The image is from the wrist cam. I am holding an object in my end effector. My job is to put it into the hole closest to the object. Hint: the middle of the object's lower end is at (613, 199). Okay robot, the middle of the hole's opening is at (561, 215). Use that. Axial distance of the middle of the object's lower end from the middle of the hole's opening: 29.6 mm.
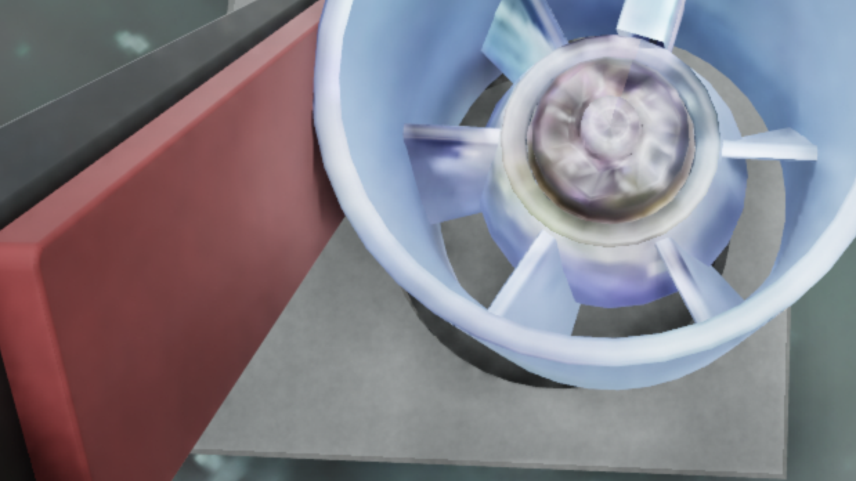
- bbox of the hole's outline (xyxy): [384, 49, 731, 388]
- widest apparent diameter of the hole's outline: 346 px
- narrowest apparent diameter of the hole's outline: 336 px
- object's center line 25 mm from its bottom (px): (611, 154)
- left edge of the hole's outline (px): (385, 211)
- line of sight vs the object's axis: 13°
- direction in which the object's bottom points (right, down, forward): [-0.02, 0.17, 0.99]
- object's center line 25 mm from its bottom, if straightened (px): (629, 158)
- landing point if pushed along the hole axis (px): (599, 234)

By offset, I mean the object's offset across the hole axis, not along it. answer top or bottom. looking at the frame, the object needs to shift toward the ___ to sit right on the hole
top

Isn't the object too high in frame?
No

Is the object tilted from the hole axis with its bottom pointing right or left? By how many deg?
5° right

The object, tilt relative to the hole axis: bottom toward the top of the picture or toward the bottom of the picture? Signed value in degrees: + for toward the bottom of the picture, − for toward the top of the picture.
1
